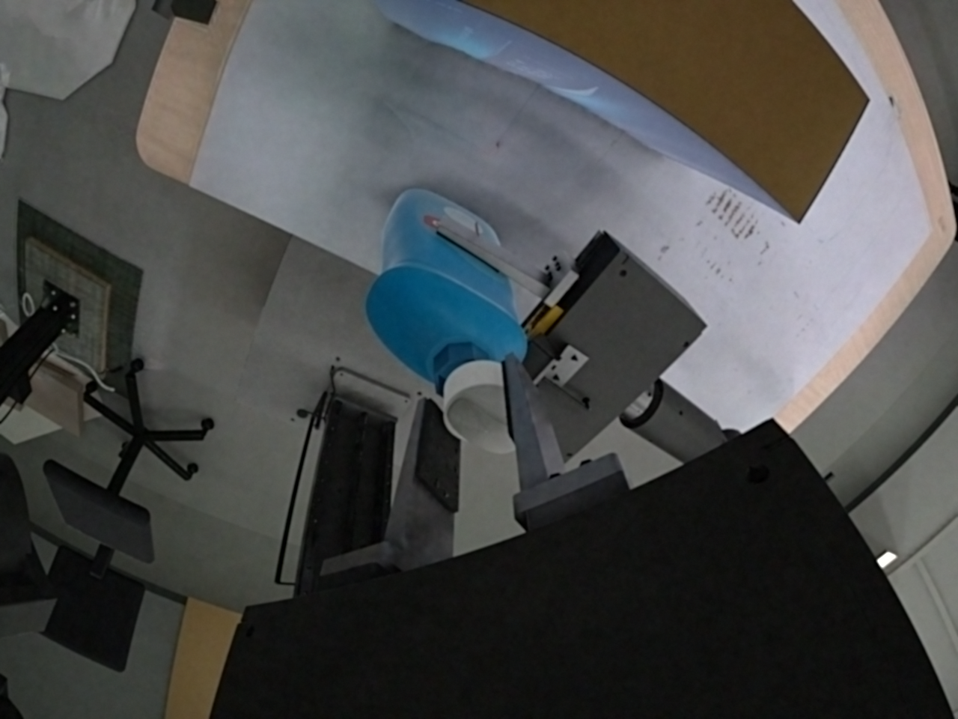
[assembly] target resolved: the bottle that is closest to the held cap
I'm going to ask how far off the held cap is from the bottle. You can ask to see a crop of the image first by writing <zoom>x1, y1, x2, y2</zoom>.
<zoom>400, 320, 560, 480</zoom>
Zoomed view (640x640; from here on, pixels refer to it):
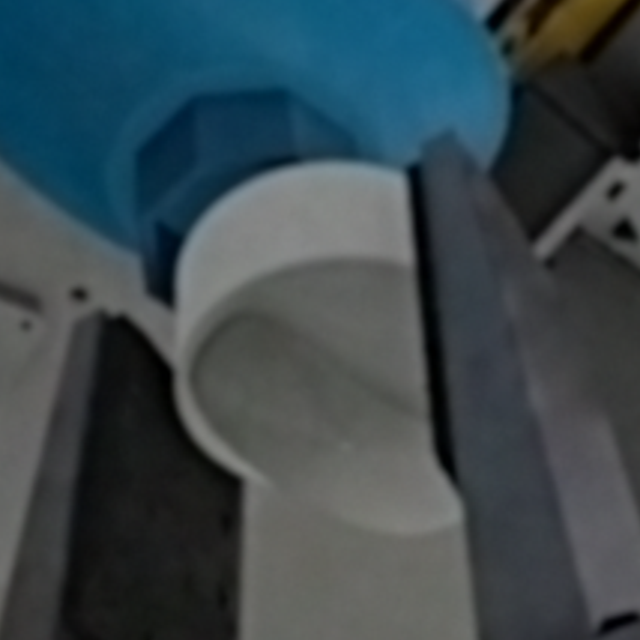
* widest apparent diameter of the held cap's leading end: 295 px
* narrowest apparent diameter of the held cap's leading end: 222 px
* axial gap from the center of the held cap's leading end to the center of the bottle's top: 4.3 mm
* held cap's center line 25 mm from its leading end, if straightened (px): x=350, y=454
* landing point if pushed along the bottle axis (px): x=322, y=255
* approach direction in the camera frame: [-0.09, -0.61, 0.79]

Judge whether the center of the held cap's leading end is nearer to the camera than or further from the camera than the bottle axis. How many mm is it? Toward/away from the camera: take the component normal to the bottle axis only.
further, 1.7 mm

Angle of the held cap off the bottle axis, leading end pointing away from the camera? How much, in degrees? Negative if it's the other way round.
1.1
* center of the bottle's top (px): x=253, y=250
